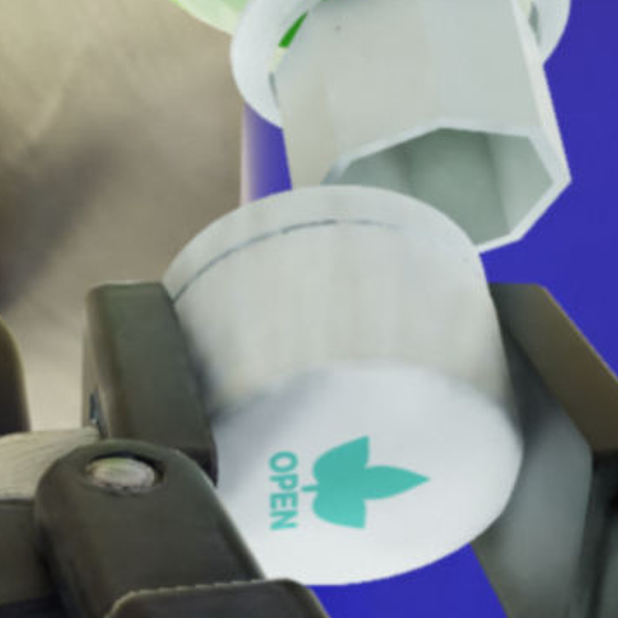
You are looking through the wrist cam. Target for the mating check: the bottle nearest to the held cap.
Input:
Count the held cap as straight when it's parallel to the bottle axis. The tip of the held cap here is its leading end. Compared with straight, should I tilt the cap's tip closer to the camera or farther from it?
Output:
Closer to the camera.

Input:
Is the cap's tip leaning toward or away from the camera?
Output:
It's leaning away from the camera.

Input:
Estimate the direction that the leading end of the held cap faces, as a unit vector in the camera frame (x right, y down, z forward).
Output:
[0.00, -0.78, 0.63]

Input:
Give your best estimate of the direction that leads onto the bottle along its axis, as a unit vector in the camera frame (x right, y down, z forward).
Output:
[-0.07, -0.89, 0.45]

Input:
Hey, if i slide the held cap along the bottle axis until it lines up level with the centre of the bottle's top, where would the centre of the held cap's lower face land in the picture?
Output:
[303, 222]

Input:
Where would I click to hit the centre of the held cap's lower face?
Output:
[317, 307]

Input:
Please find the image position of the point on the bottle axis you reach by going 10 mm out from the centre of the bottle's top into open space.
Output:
[451, 291]

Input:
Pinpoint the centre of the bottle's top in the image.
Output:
[432, 199]

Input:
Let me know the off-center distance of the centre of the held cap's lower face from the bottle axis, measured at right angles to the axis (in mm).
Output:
11.8 mm
